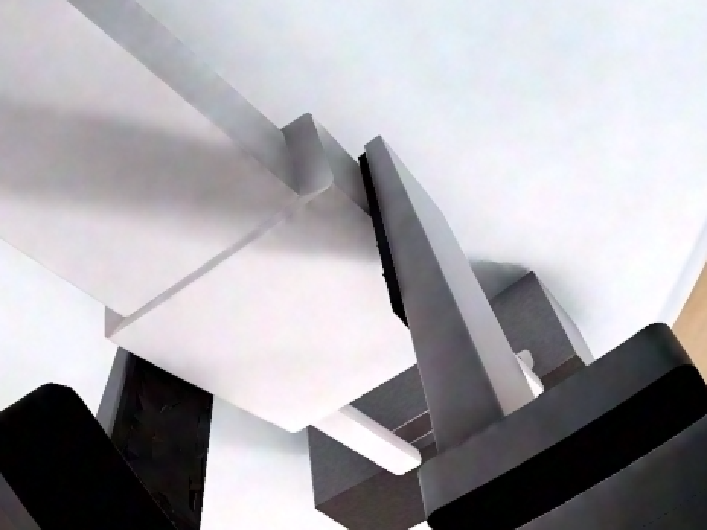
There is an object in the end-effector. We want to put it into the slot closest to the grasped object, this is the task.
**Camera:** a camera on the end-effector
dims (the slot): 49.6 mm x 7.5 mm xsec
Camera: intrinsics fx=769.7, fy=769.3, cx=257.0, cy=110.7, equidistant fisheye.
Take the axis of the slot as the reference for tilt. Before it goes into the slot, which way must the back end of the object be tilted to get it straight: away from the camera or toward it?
The back end must be tilted 10° away from the camera.
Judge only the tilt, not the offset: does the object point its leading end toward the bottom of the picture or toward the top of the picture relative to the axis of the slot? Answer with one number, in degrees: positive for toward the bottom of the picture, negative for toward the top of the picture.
-4
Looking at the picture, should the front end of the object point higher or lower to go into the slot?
lower
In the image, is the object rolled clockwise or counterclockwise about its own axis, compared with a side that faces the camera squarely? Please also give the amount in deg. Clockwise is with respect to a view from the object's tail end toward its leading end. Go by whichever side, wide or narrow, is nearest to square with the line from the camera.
28 degrees clockwise
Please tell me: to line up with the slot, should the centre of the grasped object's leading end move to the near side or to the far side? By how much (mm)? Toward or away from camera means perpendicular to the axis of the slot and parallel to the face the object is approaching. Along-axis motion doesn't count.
12 mm to the far side
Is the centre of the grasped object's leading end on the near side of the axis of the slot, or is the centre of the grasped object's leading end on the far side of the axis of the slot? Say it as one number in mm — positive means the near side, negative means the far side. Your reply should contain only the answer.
+12
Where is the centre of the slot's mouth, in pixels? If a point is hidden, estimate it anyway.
(450, 408)
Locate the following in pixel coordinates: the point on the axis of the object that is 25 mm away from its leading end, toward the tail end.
(423, 398)
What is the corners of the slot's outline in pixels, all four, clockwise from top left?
(378, 440), (519, 353), (526, 371), (382, 458)
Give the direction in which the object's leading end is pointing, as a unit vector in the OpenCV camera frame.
[0.63, 0.59, 0.50]
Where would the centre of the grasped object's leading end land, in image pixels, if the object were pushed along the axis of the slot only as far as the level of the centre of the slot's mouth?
(469, 430)
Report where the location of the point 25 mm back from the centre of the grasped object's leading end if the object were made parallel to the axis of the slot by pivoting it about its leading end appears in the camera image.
(418, 384)
